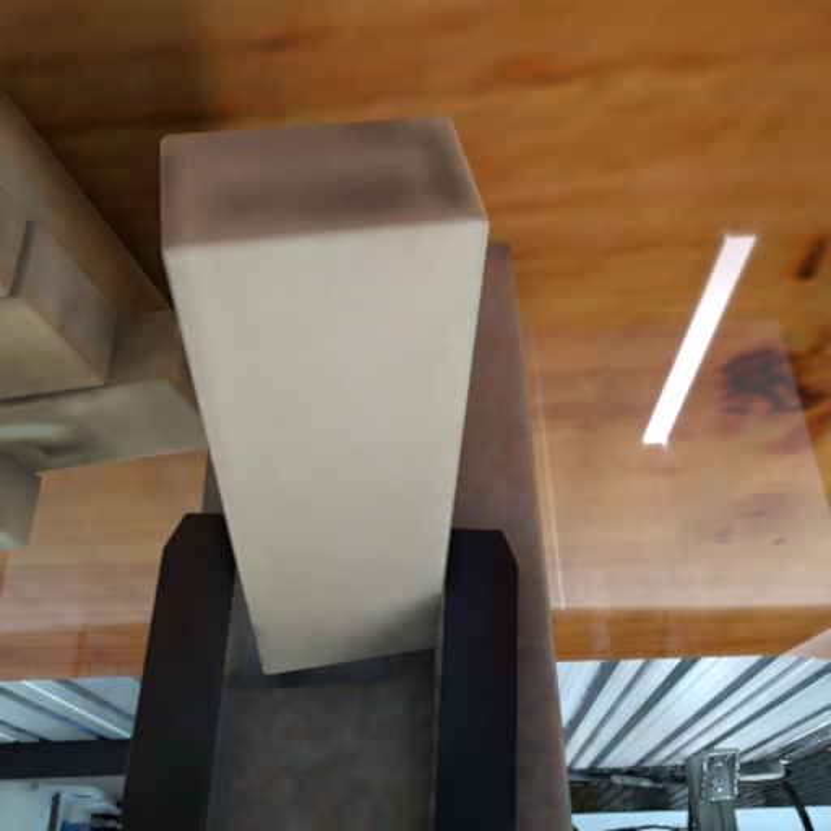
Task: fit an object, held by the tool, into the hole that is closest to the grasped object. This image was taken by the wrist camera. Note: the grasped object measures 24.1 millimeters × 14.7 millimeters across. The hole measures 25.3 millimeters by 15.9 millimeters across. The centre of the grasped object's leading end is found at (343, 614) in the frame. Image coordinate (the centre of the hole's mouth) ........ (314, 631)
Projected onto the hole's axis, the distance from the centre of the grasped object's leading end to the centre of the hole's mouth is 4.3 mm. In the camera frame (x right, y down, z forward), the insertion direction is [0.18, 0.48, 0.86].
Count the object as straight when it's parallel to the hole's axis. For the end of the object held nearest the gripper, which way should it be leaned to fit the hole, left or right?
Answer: left
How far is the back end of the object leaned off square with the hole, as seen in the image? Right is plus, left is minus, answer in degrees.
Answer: 12°
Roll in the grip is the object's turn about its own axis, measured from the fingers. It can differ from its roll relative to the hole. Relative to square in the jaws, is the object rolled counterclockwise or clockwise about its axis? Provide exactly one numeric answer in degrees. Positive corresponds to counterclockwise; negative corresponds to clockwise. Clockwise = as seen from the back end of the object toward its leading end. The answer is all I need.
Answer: +10
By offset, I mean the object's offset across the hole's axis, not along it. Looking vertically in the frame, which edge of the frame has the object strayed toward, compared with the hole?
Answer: The top edge
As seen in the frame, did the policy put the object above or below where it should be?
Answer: Above
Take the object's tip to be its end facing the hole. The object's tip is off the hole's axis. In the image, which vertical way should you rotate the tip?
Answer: Up
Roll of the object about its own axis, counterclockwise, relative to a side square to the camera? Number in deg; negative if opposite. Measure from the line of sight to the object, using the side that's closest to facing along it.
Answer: +5
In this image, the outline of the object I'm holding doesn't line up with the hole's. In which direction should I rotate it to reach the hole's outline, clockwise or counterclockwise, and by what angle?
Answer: Clockwise, 10°.
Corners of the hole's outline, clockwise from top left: (236, 586), (397, 572), (399, 680), (228, 691)
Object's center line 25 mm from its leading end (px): (338, 521)
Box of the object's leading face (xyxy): [255, 558, 436, 676]
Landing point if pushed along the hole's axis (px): (351, 622)
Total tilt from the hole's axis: 16°
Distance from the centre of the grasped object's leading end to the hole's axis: 0.006 m
